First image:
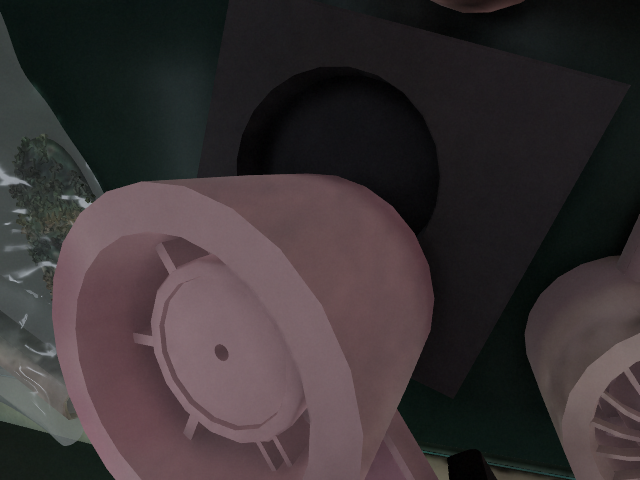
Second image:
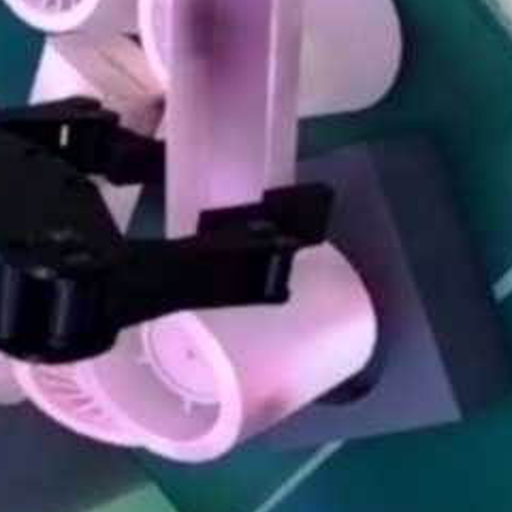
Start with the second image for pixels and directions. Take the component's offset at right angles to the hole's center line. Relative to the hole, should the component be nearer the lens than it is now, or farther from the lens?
Farther
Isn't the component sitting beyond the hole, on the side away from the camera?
No
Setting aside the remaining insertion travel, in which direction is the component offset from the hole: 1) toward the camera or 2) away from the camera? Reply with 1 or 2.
1
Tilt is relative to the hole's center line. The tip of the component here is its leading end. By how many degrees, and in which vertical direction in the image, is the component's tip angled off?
7° up
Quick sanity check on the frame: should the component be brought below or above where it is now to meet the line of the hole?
Below
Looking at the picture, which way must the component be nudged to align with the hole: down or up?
Down
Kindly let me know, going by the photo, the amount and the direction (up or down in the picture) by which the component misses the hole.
Up, 10 mm
